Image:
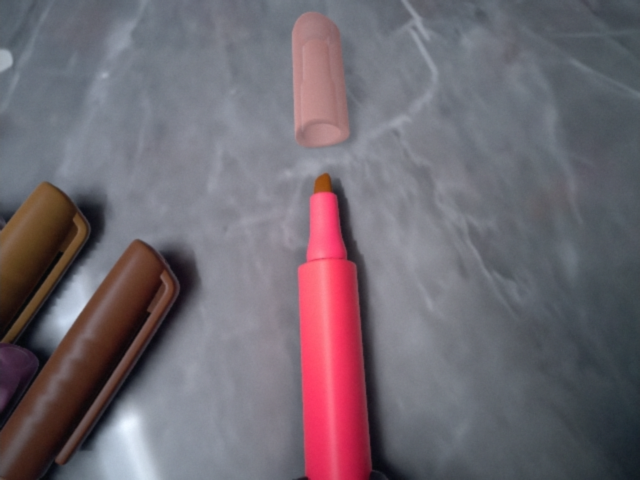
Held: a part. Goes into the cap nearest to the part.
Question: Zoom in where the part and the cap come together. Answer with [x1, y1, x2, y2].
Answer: [210, 120, 390, 300]
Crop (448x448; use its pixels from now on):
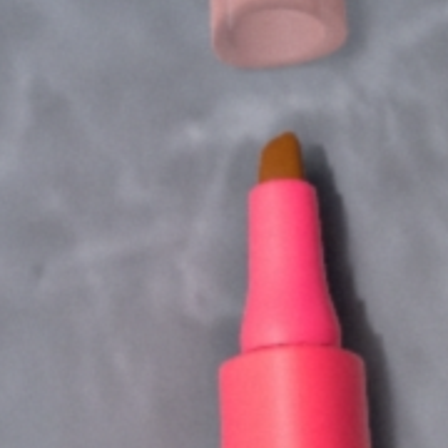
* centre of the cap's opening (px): (276, 36)
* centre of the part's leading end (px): (283, 131)
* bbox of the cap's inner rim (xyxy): [229, 10, 322, 59]
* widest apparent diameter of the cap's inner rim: 93 px
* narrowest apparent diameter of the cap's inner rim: 49 px
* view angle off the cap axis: 60°
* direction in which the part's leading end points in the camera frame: [-0.05, -0.96, 0.27]
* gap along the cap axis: 11 mm
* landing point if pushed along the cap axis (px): (277, 46)
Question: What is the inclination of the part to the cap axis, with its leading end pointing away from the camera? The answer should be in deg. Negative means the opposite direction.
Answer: 1
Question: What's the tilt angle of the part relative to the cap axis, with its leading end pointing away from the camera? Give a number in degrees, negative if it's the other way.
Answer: 1
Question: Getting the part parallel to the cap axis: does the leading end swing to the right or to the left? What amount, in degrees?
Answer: 0°
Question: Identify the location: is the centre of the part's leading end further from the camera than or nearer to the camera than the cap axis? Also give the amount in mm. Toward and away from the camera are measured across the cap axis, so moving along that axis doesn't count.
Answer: 2 mm further
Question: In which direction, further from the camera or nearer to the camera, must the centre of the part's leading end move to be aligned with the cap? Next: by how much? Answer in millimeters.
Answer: 2 mm nearer
